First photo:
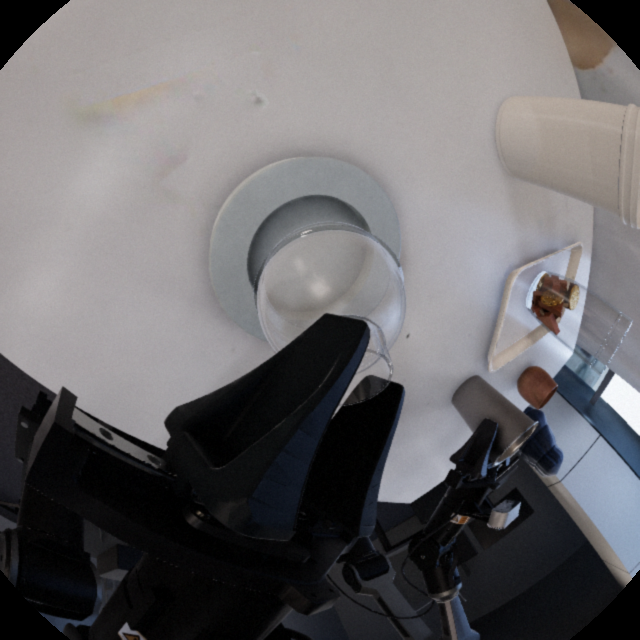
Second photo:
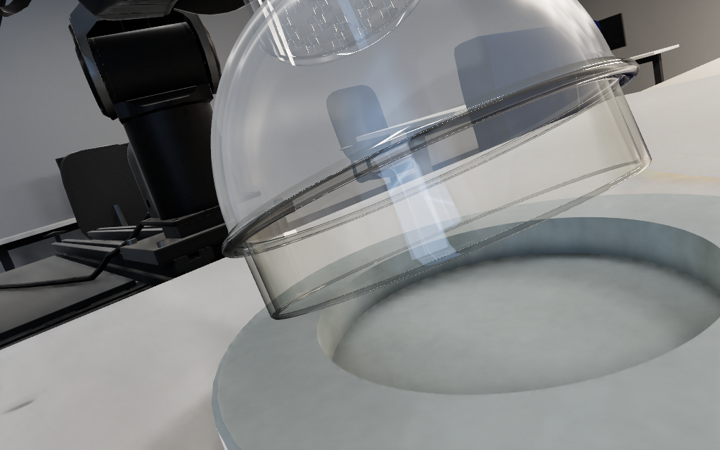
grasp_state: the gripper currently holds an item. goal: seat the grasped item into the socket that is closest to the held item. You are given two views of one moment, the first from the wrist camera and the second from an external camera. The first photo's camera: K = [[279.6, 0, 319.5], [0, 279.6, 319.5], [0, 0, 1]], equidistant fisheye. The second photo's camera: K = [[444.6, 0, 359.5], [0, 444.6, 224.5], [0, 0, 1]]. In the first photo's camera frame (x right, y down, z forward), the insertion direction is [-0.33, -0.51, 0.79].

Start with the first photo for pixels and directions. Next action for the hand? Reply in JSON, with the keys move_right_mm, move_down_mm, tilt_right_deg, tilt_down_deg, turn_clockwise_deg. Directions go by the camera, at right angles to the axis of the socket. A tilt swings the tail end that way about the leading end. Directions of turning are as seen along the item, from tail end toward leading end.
{"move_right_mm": -4.0, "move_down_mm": -9.6, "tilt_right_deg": 14, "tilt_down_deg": -8, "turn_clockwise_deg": 0}
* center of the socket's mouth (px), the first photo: (314, 261)
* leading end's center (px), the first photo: (327, 282)
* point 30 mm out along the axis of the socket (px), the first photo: (332, 280)
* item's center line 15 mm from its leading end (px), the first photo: (330, 296)
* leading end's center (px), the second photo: (446, 241)
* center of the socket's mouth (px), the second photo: (495, 277)
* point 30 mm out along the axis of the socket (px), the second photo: (467, 150)
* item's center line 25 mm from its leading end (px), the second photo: (400, 136)
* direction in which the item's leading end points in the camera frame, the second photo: [0.39, 0.92, -0.04]
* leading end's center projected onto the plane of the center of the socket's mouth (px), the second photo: (459, 294)
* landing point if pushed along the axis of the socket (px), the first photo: (320, 274)
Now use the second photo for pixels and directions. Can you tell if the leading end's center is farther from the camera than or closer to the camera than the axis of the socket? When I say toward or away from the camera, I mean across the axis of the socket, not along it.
closer
